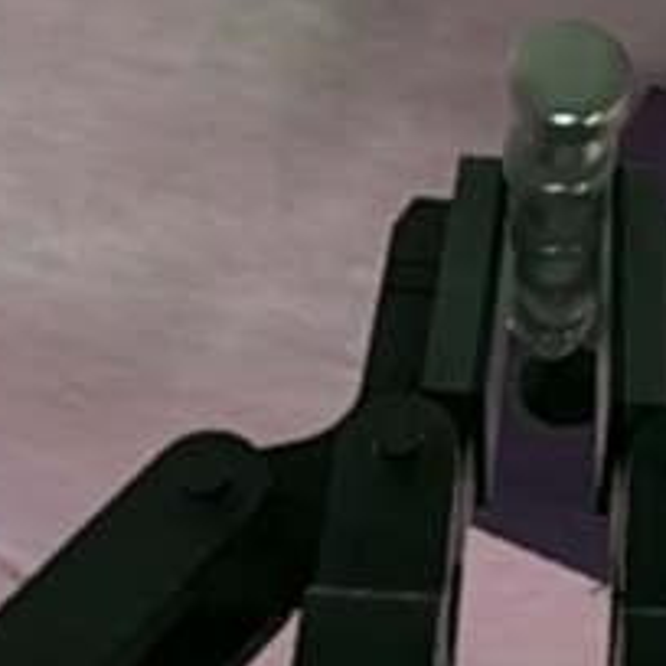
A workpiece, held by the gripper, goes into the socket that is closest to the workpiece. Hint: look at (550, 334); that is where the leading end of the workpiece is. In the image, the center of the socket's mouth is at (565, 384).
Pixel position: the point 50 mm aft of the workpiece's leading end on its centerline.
(554, 207)
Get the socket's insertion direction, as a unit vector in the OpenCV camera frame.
[-0.01, 0.56, 0.83]
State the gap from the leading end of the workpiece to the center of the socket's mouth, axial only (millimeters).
39 mm
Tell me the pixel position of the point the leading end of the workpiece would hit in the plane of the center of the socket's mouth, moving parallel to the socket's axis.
(544, 454)
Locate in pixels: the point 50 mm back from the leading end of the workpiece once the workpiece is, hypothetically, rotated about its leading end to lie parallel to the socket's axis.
(560, 107)
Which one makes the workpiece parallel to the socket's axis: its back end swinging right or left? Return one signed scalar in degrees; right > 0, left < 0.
0
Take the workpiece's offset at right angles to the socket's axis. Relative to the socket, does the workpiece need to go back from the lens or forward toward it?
Back from the lens, 14 mm.
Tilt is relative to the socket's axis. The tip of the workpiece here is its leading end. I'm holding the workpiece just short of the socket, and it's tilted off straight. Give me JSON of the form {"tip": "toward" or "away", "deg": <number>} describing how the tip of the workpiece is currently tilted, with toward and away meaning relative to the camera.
{"tip": "away", "deg": 16}
